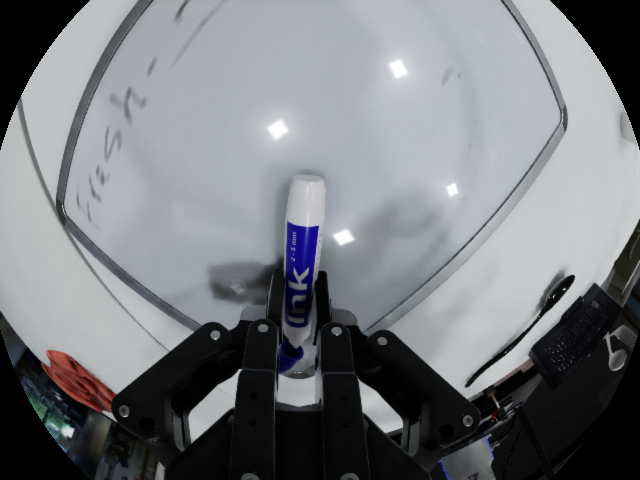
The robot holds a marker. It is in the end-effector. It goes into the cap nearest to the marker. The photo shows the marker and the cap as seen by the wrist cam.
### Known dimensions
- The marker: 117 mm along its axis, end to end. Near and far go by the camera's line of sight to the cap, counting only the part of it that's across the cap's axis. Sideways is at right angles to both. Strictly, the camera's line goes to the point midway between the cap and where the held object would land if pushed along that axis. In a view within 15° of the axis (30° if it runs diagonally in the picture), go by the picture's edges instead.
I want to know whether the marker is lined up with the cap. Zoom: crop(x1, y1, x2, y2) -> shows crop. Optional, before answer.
crop(260, 280, 360, 380)
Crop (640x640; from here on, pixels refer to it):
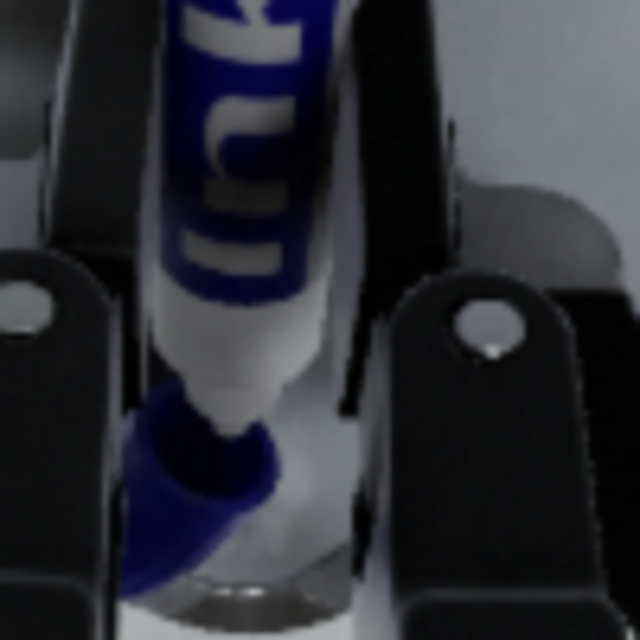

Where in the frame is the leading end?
x=230, y=423

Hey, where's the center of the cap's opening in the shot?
x=208, y=445

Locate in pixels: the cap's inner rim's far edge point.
x=238, y=411

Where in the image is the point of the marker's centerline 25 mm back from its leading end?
x=239, y=285

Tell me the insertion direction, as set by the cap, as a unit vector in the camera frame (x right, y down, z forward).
[-0.52, 0.78, 0.34]

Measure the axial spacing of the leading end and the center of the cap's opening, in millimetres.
4.4

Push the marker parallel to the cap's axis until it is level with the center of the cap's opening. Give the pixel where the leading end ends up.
x=212, y=443

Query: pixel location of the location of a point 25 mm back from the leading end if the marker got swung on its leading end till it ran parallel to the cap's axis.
x=345, y=294

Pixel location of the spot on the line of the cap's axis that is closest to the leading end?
x=226, y=425

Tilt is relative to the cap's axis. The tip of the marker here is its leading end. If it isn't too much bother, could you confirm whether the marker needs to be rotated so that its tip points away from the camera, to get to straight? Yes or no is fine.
No

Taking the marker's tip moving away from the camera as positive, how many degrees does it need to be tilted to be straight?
-17°

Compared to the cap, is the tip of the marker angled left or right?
Right.

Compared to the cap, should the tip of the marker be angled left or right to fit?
Left.
